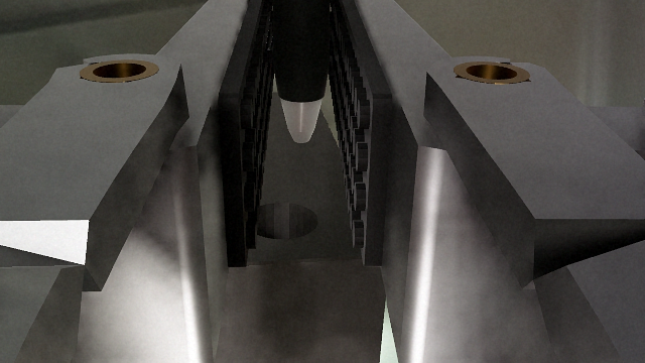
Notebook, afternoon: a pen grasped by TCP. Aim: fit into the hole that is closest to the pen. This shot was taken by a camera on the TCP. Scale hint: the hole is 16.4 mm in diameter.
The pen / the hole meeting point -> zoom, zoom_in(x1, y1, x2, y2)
zoom_in(130, 0, 440, 310)
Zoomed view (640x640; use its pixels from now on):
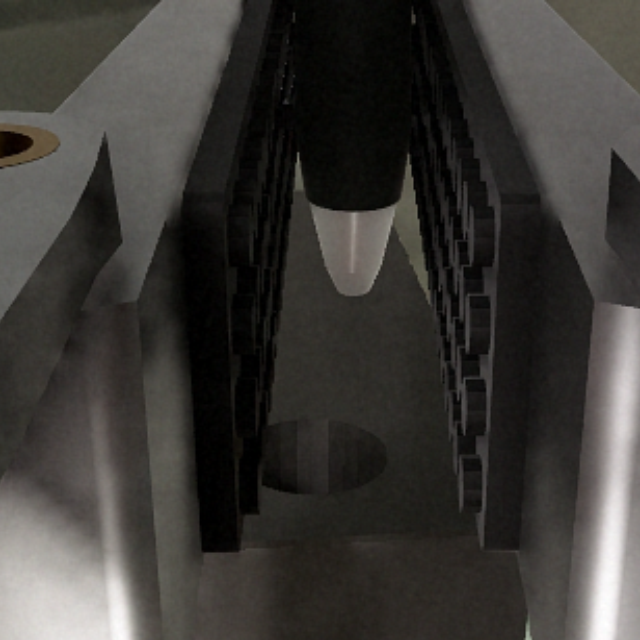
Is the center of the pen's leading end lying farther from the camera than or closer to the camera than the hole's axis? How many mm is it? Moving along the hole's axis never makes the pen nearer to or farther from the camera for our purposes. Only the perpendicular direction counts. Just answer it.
2.5 mm farther
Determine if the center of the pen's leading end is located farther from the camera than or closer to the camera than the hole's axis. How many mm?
2.5 mm farther
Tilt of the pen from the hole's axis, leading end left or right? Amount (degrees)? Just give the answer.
1° right
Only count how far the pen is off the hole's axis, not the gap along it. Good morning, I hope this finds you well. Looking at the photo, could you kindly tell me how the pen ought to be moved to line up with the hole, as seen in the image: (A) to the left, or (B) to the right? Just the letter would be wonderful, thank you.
A
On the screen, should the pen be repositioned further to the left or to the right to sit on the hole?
It should be repositioned further to the left.
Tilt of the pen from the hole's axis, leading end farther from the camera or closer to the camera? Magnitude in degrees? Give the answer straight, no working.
0°
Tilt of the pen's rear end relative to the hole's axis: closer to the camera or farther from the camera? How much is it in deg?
0°
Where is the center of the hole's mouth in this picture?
(312, 454)
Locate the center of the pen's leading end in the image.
(353, 290)
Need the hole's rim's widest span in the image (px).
154
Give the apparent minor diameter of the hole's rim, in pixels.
76
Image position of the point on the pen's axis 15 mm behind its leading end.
(353, 148)
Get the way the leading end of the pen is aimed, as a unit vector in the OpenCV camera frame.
[-0.01, 0.90, 0.43]
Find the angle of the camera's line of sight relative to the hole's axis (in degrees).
61
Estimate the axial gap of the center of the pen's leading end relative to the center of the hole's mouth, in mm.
18.0
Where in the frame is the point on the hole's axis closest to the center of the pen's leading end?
(313, 299)
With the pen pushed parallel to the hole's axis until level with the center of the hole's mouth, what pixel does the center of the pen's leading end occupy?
(350, 443)
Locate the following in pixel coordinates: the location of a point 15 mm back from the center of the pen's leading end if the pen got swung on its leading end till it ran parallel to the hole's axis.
(356, 149)
